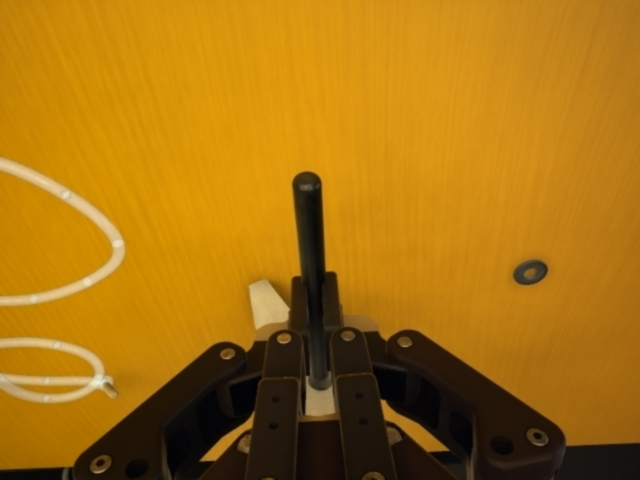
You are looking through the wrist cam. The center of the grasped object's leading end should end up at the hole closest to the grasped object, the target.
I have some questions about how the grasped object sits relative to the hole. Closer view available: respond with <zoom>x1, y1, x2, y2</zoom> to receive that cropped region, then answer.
<zoom>270, 320, 370, 420</zoom>
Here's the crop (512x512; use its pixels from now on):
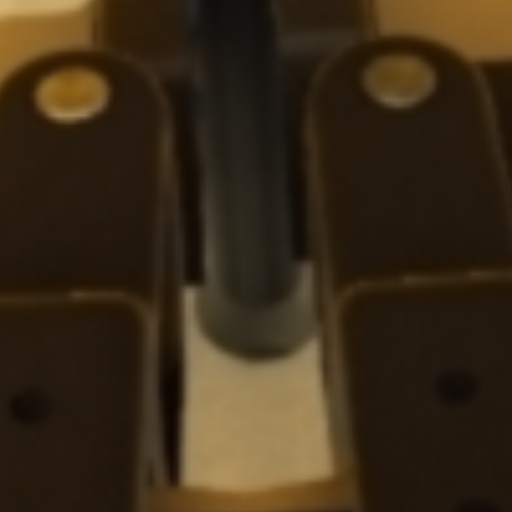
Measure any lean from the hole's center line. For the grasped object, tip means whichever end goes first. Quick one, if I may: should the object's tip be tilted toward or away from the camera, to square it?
Toward
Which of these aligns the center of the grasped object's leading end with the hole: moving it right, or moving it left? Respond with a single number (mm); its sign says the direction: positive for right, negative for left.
0
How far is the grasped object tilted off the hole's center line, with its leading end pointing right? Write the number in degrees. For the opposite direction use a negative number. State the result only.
1.2
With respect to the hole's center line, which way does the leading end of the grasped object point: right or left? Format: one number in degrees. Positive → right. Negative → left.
1.2
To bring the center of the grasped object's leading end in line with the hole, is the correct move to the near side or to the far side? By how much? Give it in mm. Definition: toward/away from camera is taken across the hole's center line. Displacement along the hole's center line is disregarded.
near side, 2 mm
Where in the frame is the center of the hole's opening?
[260, 303]
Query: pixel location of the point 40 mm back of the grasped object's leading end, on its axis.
[241, 33]
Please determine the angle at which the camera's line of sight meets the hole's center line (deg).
33.9°
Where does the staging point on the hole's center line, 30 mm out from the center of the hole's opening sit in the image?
[254, 111]
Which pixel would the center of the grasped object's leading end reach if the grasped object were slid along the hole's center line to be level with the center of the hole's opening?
[258, 289]
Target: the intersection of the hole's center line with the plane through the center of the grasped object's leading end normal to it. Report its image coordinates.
[260, 290]
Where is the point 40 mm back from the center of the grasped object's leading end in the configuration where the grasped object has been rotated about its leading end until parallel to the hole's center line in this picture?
[250, 8]
